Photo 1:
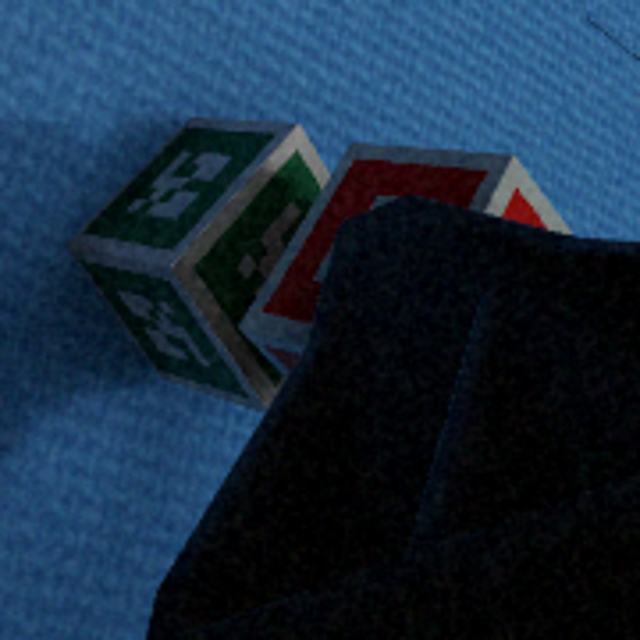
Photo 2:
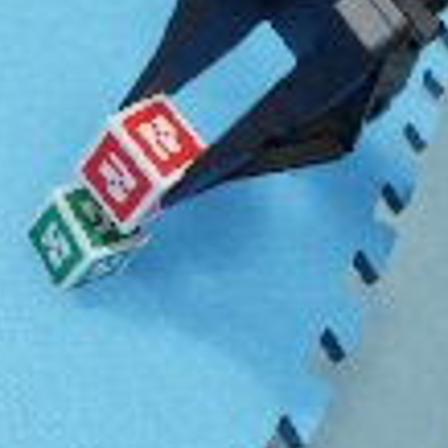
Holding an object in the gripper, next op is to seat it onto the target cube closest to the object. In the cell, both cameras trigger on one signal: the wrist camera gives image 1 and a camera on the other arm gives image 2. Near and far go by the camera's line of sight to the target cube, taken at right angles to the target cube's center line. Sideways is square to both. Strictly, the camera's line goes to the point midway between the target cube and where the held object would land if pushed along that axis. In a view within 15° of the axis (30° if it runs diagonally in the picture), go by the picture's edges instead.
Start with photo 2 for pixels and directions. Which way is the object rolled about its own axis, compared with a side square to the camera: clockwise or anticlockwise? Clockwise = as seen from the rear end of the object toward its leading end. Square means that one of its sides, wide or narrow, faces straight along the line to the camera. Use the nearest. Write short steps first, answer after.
Across its leading end, its midline runs from (99, 154) to (149, 219)
Square to the camera, that would run from (93, 159) to (155, 213)
So it's rolled about 15° clockwise
Answer: Clockwise
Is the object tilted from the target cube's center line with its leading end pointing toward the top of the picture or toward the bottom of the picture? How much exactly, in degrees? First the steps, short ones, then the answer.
Leading end at (124, 186)
30 mm back along its center line: (159, 141)
If it were straight, that would be at (159, 141)
The difference has a component of 0.7 px toward the top of the picture
At about 2.68 px/mm, that's 0.7 / 2.68 = 0.3 mm
Its rear end leans asin(0.3 / 30) = 1° that way, so its leading end points toward the bottom of the picture
Answer: Down, 1 degree
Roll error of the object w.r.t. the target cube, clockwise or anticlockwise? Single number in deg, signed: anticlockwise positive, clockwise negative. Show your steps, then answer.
Across its leading end, its midline runs from (99, 154) to (149, 219)
Matched to the target cube, that would run from (103, 152) to (145, 221)
So it's rolled about 9° anticlockwise
Answer: 9
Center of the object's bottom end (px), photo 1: (355, 294)
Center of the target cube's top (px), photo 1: (286, 265)
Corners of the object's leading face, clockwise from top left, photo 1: (351, 140), (454, 266), (360, 452), (236, 327)
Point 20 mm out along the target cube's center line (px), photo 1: (370, 281)
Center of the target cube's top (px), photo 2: (102, 213)
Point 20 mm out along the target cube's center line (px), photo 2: (124, 186)
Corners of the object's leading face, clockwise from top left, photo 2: (72, 169), (124, 139), (174, 203), (123, 235)
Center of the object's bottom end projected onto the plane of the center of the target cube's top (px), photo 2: (105, 210)
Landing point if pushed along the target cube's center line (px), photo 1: (281, 279)
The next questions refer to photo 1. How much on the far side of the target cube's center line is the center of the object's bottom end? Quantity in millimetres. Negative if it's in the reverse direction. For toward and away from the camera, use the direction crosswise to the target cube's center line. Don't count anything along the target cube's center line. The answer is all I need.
-0.5
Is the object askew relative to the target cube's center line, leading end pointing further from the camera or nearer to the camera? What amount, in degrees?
Nearer, 1 degree
